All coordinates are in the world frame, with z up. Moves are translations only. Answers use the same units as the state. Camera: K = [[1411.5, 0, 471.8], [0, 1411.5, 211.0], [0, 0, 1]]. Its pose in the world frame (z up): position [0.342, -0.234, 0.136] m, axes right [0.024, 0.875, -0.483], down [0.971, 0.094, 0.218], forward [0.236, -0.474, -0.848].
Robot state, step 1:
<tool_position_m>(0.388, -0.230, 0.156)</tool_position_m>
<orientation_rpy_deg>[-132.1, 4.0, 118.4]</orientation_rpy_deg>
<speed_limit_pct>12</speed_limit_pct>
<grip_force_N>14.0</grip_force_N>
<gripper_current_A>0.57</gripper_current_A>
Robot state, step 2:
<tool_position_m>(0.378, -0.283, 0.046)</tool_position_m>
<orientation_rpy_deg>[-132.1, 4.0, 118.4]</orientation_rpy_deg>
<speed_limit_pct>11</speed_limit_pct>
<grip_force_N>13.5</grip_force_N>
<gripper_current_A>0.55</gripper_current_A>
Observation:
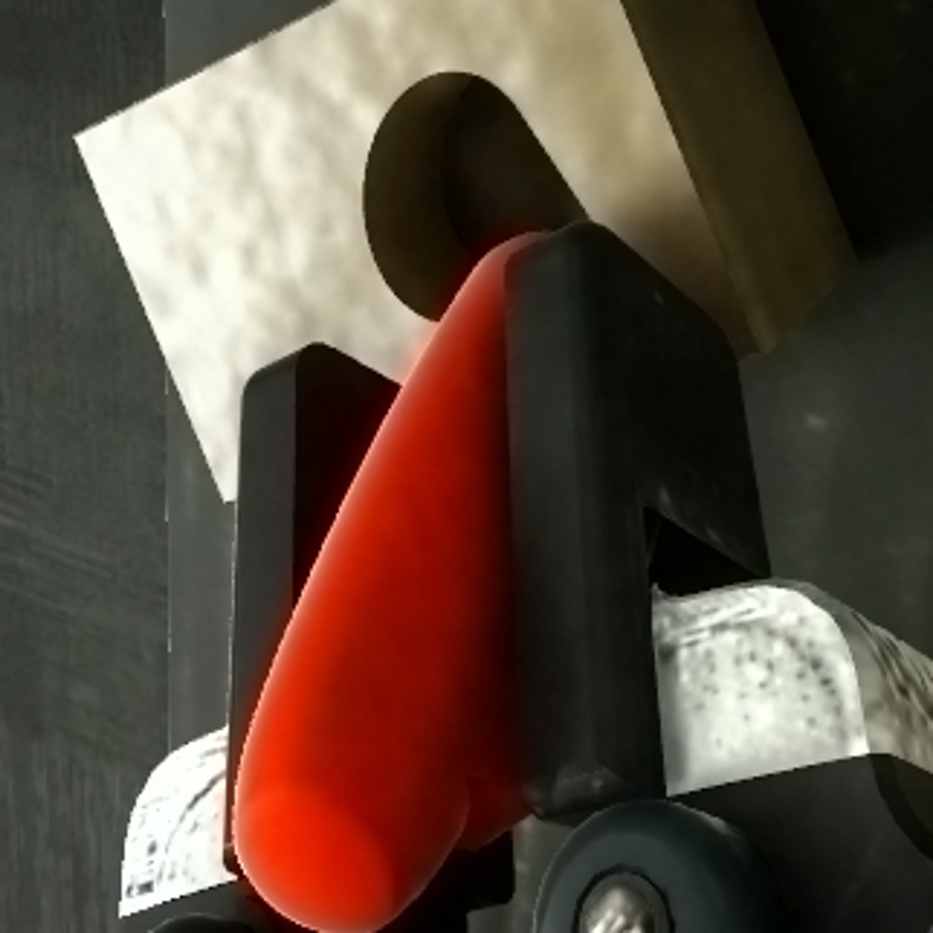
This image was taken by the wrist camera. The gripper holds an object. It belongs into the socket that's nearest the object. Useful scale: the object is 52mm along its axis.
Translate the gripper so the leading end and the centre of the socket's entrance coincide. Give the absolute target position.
(0.369, -0.296, 0.041)
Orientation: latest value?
[-132.1, 4.0, 118.4]
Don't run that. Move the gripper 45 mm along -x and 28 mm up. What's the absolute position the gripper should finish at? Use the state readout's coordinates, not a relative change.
(0.333, -0.283, 0.074)
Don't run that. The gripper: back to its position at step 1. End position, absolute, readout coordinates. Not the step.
(0.388, -0.230, 0.156)
